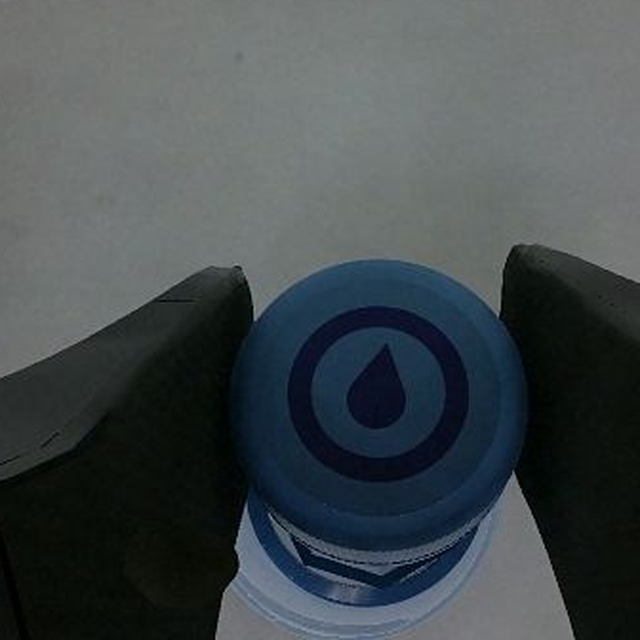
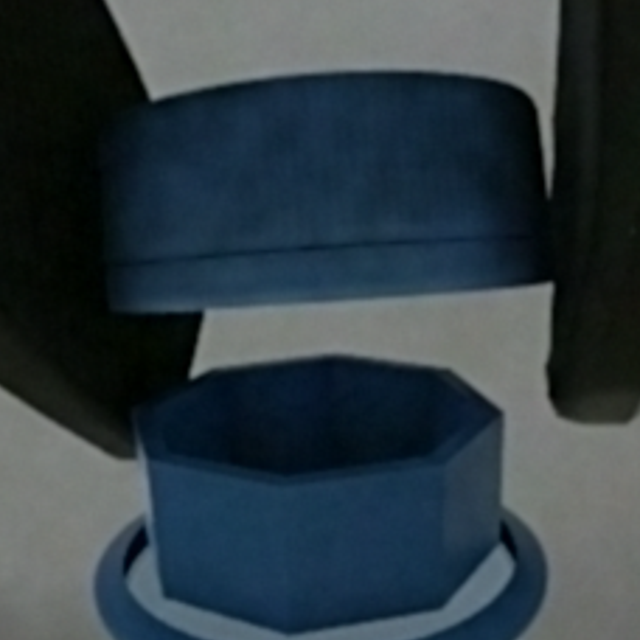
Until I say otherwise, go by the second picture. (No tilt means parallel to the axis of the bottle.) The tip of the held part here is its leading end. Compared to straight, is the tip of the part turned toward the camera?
Yes

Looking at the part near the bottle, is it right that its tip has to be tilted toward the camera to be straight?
No

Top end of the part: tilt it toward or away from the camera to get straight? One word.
toward

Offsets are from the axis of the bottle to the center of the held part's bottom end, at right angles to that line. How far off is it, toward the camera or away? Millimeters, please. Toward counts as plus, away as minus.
-5.9 mm

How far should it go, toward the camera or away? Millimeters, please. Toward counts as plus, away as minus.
+5.9 mm

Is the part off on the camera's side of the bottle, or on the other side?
the other side

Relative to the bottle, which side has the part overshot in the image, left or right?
Right

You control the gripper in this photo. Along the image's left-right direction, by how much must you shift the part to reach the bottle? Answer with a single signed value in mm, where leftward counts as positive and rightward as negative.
+1.9 mm

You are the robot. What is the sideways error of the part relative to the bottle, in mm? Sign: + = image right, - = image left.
+1.9 mm
